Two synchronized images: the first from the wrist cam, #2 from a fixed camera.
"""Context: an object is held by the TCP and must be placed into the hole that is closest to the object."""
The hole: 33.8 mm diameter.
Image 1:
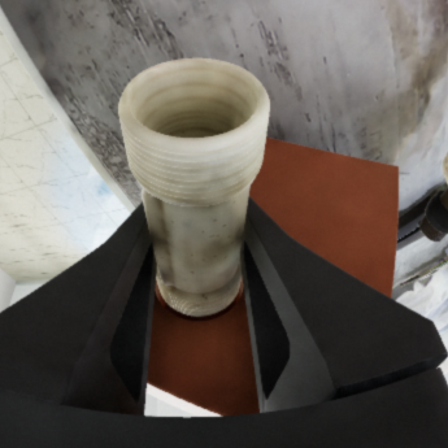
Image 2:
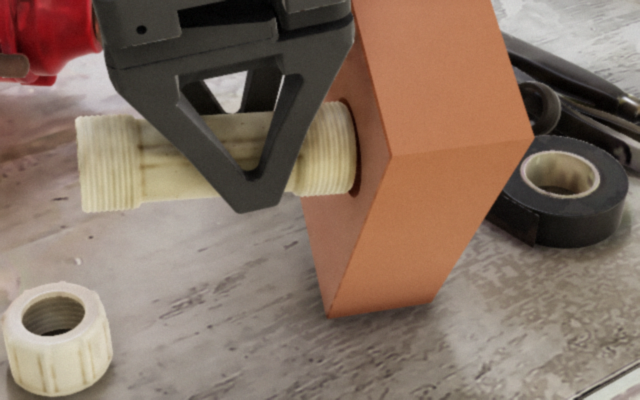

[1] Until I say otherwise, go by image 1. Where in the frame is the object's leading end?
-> (199, 281)
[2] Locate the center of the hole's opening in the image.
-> (199, 281)
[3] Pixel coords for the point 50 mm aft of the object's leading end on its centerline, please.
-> (197, 205)
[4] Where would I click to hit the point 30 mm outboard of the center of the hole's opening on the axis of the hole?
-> (196, 239)
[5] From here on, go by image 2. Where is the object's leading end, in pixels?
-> (344, 147)
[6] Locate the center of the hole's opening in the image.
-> (347, 147)
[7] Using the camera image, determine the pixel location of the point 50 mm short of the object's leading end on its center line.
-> (195, 157)
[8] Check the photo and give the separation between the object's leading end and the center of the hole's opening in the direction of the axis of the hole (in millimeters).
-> 1.0 mm
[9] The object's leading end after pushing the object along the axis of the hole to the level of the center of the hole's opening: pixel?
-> (347, 146)
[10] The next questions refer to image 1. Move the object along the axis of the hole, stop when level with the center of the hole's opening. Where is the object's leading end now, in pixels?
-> (199, 282)
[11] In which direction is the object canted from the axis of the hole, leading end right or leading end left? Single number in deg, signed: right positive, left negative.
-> -1
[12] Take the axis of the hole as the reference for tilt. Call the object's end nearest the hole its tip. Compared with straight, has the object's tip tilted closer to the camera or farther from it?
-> Farther from the camera.
